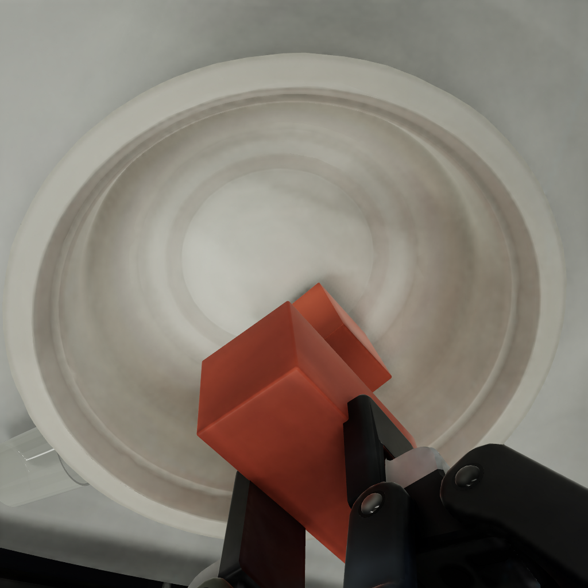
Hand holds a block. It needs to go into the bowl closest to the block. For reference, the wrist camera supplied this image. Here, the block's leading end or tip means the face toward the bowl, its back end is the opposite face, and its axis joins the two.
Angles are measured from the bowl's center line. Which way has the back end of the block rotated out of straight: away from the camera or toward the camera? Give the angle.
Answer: Away from the camera, 2°
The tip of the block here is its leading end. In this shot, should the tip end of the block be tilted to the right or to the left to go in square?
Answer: It should be tilted to the left.
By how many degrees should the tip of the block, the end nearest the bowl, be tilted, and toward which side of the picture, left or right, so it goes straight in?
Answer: 2° to the left
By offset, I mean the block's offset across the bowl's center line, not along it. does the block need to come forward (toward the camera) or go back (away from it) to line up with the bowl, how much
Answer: forward, 13.3 mm
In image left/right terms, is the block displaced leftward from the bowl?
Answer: No
